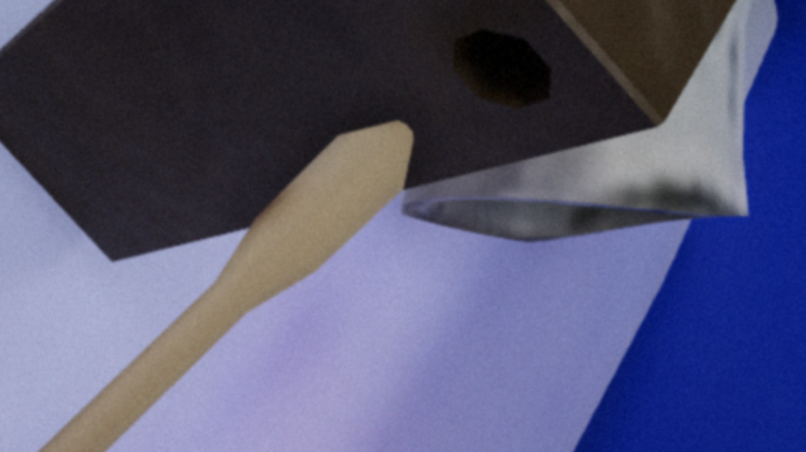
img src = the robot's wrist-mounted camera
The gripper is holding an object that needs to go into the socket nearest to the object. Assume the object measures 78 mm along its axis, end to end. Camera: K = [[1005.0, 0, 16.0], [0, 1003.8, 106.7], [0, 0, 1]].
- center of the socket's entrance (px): (500, 69)
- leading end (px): (402, 130)
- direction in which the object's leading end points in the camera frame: [0.74, -0.61, 0.28]
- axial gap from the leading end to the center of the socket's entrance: 3.3 mm
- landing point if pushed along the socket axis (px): (427, 96)
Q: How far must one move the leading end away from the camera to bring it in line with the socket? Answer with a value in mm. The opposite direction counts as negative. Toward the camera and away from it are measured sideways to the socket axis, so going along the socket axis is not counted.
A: -5.4
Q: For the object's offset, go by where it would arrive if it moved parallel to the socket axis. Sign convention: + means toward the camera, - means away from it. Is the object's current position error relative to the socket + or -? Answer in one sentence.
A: The error is -.
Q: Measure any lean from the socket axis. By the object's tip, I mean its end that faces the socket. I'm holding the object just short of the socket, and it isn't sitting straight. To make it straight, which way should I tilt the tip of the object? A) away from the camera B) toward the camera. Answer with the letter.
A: A
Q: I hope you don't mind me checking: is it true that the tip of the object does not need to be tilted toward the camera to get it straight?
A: Yes
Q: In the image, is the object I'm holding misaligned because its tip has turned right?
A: Yes
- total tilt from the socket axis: 10°
